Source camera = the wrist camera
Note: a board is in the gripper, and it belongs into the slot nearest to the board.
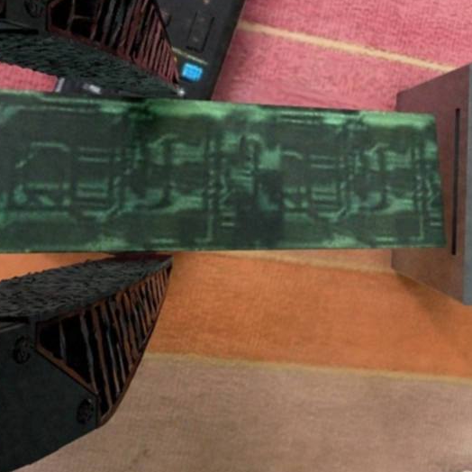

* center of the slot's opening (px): [455, 181]
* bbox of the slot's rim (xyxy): [451, 107, 459, 255]
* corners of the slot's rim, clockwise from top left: [455, 108], [459, 107], [455, 255], [451, 254]
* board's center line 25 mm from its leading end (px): [357, 177]
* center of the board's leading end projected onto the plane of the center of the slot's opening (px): [455, 179]
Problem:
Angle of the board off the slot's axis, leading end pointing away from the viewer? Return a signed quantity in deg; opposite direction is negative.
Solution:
5
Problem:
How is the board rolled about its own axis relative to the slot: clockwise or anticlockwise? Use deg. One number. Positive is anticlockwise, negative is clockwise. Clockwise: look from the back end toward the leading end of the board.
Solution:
17
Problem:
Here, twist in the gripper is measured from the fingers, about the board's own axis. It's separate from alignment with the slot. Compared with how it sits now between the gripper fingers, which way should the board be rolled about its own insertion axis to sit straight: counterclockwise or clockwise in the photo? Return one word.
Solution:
clockwise
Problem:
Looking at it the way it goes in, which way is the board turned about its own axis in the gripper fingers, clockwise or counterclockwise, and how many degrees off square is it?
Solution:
18° counterclockwise
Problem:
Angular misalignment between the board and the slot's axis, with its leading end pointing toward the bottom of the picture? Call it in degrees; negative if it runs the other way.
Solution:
0
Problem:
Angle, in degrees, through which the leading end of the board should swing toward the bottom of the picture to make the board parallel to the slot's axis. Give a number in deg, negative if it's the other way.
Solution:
0
